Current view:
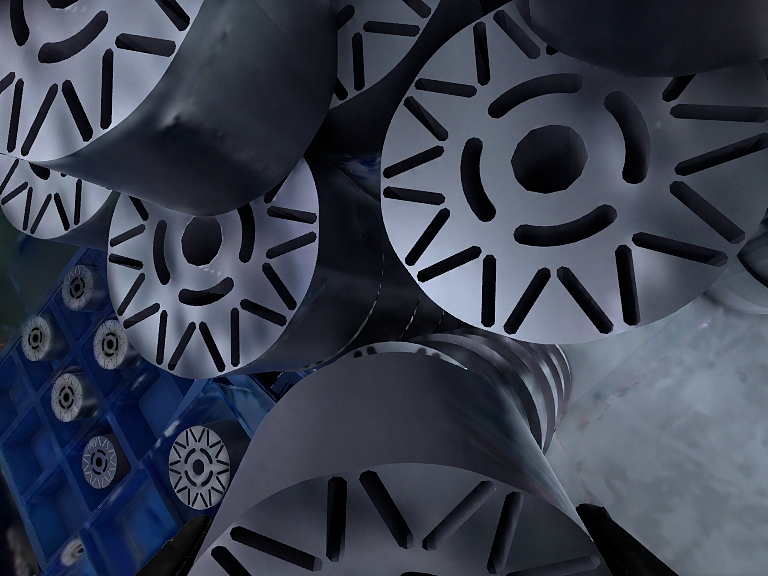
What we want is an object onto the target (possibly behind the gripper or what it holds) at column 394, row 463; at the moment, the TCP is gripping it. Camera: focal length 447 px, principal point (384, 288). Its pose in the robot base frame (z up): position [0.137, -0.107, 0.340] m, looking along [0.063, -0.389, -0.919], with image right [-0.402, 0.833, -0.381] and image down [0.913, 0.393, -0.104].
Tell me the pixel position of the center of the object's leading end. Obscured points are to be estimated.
(393, 489)

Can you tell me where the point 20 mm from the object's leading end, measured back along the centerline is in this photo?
(396, 555)

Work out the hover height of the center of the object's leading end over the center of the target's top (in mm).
23.0 mm

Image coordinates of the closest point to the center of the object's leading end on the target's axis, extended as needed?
(362, 486)

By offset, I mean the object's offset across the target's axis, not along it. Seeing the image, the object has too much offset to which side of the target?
The right

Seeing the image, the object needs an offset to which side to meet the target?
The left

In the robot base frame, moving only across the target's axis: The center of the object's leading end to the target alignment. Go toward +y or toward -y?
-y

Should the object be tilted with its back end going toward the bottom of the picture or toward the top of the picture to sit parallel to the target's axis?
up

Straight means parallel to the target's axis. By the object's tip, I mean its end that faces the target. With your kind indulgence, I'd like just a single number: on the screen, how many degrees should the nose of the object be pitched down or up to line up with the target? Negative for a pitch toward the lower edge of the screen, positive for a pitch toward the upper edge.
-21.2°

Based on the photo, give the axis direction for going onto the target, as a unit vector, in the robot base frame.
[0.00, 0.00, -1.00]

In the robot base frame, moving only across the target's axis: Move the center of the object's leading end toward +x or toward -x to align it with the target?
+x

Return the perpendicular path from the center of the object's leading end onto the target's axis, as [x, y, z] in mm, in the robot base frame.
[3.9, -7.5, 0.0]

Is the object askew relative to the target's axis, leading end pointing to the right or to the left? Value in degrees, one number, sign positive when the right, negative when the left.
-21.4

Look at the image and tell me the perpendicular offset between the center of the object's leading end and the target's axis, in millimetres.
8.5 mm
